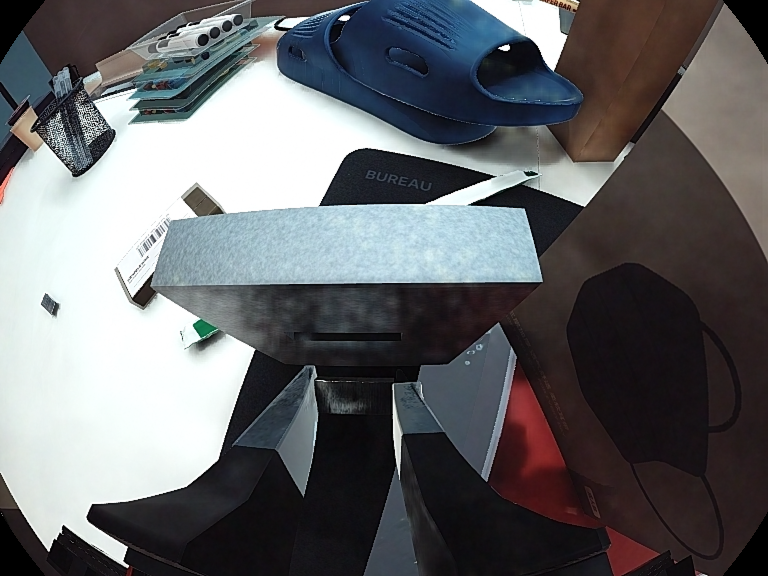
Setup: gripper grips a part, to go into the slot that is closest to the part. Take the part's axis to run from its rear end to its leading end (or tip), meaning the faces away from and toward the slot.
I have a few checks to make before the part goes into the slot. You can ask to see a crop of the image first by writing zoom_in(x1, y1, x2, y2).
zoom_in(240, 260, 470, 490)
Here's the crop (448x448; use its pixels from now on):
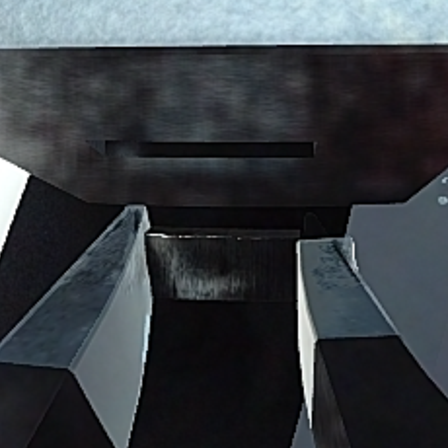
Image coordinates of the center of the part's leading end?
[218, 231]
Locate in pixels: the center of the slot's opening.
[202, 150]
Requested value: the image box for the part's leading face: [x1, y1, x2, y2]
[134, 225, 300, 236]
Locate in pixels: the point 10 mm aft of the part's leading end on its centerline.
[219, 283]
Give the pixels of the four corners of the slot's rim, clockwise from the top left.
[83, 140], [317, 141], [313, 157], [104, 156]
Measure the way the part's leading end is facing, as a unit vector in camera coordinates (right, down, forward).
[-0.01, -1.00, 0.05]
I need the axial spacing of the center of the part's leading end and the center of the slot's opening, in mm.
10
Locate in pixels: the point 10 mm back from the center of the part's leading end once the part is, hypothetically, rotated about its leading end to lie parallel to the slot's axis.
[217, 286]
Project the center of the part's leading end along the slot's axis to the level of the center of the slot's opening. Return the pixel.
[219, 176]
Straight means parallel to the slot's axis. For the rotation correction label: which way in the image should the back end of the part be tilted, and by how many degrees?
Left, 2°
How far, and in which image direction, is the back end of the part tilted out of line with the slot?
2° to the right
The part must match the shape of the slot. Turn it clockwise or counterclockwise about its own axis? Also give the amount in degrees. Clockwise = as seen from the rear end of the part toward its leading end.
1° clockwise
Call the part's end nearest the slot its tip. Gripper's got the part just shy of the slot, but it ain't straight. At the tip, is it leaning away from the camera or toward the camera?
Toward
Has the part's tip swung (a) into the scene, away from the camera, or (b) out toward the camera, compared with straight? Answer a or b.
b
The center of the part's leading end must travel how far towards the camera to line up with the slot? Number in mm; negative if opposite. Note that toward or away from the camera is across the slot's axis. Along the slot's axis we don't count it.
21
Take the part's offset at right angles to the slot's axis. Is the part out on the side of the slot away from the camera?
Yes
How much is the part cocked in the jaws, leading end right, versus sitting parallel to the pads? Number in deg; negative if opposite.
0
